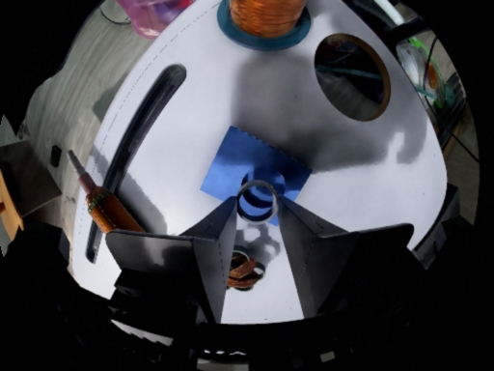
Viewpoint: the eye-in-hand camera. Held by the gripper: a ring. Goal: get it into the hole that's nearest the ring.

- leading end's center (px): (256, 199)
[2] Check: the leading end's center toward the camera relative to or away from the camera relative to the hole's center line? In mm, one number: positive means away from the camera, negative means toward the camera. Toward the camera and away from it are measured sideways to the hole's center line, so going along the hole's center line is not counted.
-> 4.5
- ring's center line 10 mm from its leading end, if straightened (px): (257, 205)
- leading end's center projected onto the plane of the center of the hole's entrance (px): (256, 195)
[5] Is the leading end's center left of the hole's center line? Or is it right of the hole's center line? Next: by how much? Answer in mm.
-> left, 6.1 mm
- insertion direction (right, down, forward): [0.01, -0.30, 0.95]
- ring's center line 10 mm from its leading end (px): (257, 204)
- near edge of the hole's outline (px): (259, 166)
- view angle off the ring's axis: 17°
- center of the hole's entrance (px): (263, 188)
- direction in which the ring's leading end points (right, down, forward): [-0.02, -0.20, 0.98]
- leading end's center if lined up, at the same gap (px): (264, 191)
